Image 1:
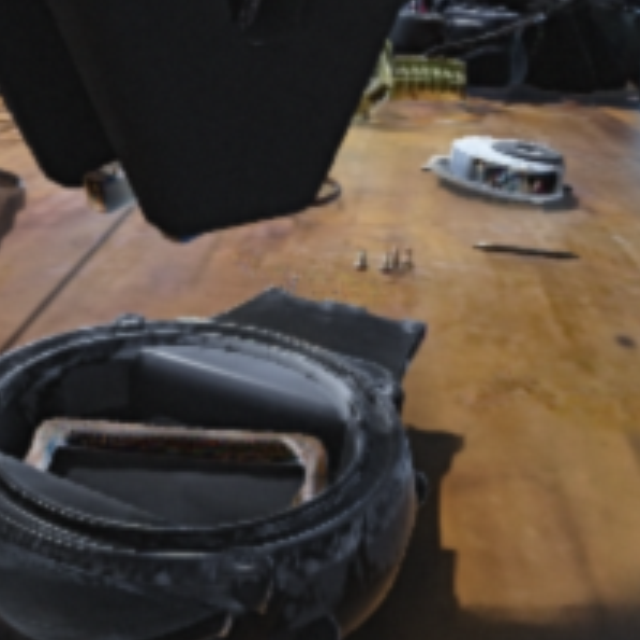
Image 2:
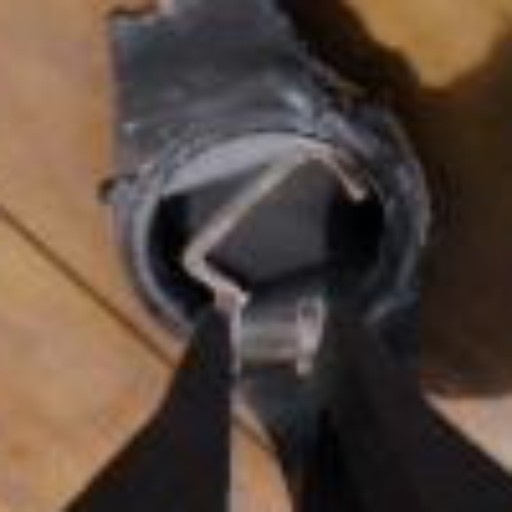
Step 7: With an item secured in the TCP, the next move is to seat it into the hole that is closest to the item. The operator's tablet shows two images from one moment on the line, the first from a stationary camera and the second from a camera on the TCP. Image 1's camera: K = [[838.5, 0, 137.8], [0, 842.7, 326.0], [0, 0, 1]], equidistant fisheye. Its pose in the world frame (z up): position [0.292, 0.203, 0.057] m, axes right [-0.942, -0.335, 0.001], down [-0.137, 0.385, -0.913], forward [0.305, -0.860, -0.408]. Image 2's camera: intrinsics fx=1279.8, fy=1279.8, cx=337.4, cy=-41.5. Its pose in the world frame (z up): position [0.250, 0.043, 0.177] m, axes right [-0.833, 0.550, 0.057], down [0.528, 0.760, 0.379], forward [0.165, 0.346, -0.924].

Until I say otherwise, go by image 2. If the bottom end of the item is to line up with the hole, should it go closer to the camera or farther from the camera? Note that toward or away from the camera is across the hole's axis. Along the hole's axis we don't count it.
Farther

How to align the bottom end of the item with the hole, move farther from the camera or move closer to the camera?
Farther

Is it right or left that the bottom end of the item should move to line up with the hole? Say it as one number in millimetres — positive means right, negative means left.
+0.2

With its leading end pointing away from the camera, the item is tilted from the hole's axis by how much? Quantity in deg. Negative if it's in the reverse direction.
-13

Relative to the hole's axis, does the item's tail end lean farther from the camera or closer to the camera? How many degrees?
Farther, 13°

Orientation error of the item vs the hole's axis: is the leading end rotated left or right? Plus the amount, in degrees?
Right, 1°

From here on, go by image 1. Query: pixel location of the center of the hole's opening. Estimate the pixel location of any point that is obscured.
[174, 412]

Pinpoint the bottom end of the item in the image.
[193, 198]

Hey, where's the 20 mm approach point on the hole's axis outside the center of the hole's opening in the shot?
[178, 211]

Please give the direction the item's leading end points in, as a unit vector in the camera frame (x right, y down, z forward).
[0.20, 0.84, 0.51]

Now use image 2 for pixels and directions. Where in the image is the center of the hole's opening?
[270, 244]

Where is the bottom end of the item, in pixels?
[269, 324]

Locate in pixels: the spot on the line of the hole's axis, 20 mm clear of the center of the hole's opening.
[271, 331]

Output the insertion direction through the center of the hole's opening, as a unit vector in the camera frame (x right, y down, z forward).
[-0.06, -0.38, 0.92]

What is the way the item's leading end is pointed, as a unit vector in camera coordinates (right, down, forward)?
[-0.03, -0.58, 0.81]

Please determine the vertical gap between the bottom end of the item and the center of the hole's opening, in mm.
20.9 mm

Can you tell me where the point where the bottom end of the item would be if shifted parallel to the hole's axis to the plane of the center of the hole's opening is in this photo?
[268, 233]

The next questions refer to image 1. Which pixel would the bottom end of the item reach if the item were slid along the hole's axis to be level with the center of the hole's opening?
[188, 406]
